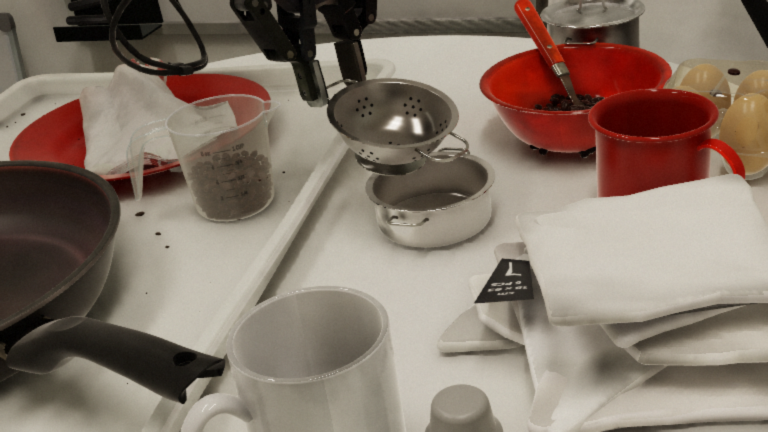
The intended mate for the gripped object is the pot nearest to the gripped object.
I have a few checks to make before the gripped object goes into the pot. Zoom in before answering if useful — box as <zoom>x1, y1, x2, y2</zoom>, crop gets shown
<zoom>250, 50, 560, 360</zoom>
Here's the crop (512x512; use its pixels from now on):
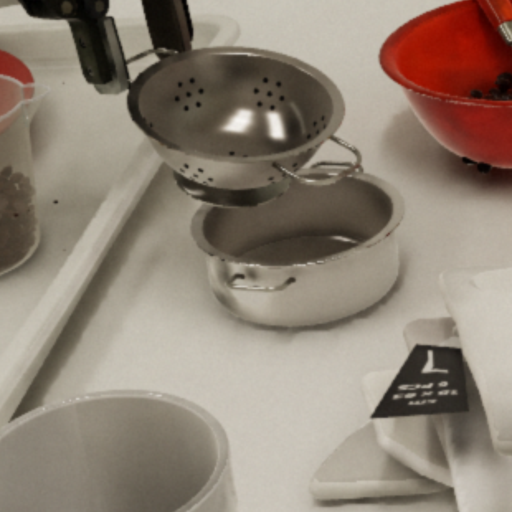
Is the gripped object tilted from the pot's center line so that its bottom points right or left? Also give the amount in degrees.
Left, 9°
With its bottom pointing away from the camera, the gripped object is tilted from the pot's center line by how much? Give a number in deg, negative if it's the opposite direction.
10
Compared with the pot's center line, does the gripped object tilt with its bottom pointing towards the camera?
No
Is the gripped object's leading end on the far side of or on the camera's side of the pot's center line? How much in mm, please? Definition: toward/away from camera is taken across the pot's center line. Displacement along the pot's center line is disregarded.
Far side, 22.4 mm
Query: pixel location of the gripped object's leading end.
x=232, y=173
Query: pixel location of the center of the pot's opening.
x=296, y=214
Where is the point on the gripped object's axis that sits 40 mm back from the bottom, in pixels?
x=236, y=101
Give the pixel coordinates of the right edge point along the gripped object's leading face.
x=291, y=173
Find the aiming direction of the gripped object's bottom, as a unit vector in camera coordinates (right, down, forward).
[-0.04, 0.79, 0.61]
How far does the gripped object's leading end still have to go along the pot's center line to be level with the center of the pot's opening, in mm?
14.6 mm
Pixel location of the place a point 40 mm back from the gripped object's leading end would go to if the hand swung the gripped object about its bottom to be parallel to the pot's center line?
x=221, y=96
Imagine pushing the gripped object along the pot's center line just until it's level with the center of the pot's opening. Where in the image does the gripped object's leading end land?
x=236, y=201
